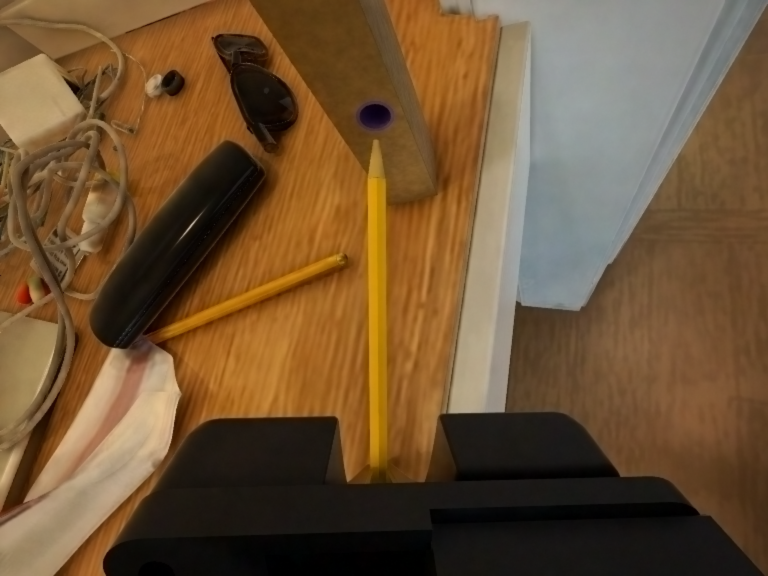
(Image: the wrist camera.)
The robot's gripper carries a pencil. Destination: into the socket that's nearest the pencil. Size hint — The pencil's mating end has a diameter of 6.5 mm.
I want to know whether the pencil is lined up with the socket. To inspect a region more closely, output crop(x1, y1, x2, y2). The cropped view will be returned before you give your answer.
crop(280, 30, 460, 210)
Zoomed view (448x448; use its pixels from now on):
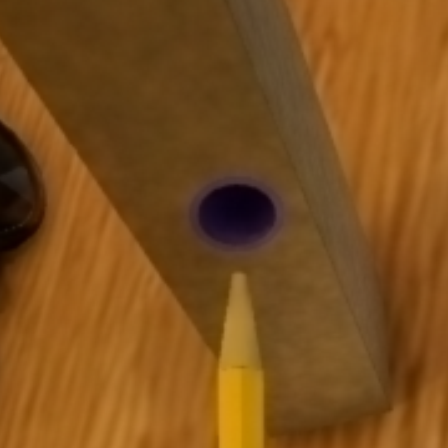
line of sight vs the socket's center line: 45.5 degrees
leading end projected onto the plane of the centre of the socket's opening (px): (237, 206)
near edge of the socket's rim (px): (236, 184)
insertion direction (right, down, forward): [-0.03, -0.95, 0.32]
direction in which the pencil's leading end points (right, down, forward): [-0.01, -1.00, -0.05]
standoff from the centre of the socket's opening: 13 mm
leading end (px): (239, 274)

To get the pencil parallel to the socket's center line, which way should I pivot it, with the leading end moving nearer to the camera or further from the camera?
further

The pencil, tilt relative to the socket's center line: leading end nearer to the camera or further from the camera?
nearer

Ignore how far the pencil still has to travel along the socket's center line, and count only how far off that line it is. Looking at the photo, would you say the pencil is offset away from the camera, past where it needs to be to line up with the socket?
No

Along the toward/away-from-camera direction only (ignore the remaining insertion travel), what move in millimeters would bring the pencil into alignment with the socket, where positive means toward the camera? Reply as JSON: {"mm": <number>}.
{"mm": -2}
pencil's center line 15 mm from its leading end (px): (240, 376)
